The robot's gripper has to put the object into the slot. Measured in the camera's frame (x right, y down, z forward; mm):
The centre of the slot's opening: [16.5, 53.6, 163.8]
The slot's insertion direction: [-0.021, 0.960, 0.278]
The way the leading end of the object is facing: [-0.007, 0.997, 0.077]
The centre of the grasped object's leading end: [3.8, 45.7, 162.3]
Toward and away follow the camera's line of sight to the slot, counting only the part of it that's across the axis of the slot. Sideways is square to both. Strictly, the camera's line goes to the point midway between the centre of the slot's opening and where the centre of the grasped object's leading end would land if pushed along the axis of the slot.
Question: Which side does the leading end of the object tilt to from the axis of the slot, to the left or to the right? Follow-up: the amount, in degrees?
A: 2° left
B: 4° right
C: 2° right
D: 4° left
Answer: C
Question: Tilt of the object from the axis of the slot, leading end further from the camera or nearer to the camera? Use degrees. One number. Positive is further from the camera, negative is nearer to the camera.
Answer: -12
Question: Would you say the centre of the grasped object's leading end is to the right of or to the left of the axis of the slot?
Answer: Left
